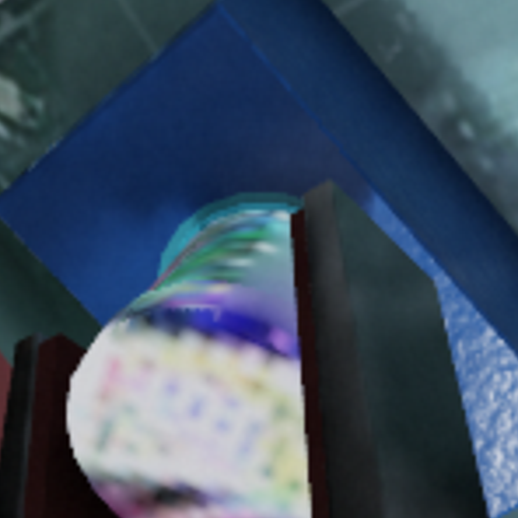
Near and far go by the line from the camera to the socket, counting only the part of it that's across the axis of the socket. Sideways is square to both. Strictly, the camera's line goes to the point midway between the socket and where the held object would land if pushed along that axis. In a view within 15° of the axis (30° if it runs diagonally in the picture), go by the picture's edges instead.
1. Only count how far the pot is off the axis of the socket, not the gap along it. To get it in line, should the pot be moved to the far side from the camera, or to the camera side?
To the far side from the camera, 10.0 mm.
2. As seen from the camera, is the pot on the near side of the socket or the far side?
near
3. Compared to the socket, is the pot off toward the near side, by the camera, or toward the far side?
Toward the near side, 10.0 mm.
